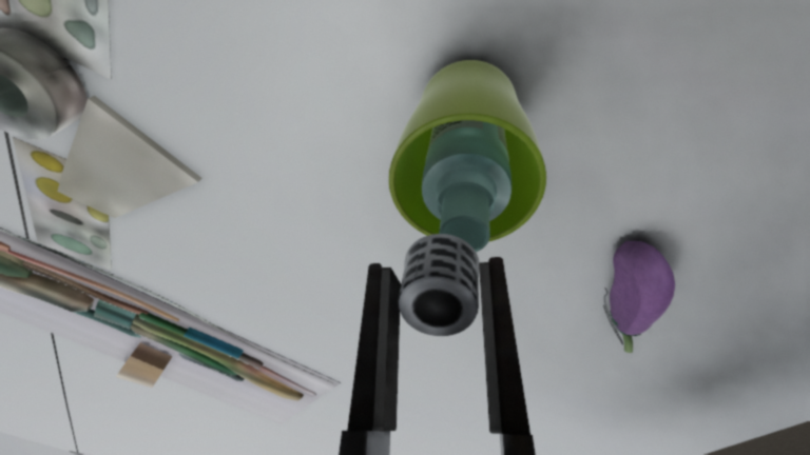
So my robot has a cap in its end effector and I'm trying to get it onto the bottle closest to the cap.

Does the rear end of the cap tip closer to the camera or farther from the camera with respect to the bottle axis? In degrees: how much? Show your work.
Leading end at [441, 265]
20 mm back along its center line: [438, 302]
If it were straight, that would be at [438, 309]
The difference has a component of 6.5 px closer to the camera
At about 1.97 px/mm, that's 6.5 / 1.97 = 3.3 mm
Its rear end leans asin(3.3 / 20) = 9° that way, so its leading end points farther from the camera
Final answer: closer, 9°
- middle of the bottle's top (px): [464, 235]
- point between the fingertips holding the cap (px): [437, 273]
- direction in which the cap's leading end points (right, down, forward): [0.14, -0.50, 0.85]

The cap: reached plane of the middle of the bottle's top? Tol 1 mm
no
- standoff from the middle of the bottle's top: 17.4 mm
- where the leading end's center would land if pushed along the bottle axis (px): [444, 234]
